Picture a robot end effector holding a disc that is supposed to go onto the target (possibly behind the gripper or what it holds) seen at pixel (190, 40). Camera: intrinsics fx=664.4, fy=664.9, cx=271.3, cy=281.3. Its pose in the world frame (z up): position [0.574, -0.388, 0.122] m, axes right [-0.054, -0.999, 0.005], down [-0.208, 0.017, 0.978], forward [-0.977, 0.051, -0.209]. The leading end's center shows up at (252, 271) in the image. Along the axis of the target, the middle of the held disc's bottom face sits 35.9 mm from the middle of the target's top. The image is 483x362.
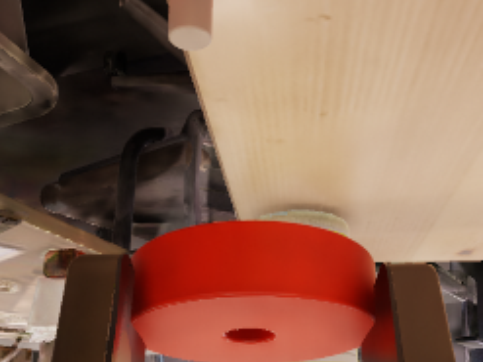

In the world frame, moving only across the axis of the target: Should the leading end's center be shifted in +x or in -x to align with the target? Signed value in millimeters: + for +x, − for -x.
5.2
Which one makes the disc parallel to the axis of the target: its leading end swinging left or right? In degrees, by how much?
0°
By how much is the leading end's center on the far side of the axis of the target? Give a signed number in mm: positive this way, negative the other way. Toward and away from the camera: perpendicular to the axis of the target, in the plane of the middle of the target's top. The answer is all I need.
4.0
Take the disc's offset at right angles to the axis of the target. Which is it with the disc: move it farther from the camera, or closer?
Move it closer to the camera, 4.0 mm.
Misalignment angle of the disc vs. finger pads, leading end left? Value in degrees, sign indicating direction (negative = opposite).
0
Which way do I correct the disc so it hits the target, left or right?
left
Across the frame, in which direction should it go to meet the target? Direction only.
left
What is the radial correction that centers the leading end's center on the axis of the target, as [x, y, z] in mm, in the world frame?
[5.2, 9.3, 0.0]
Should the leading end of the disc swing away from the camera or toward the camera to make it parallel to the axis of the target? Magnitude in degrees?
Toward, 8°
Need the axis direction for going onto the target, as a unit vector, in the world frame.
[0.00, 0.00, -1.00]
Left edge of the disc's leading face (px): (129, 269)
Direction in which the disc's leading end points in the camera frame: [-0.02, -0.94, 0.35]
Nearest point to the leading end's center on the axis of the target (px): (185, 264)
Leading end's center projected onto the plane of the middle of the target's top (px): (252, 56)
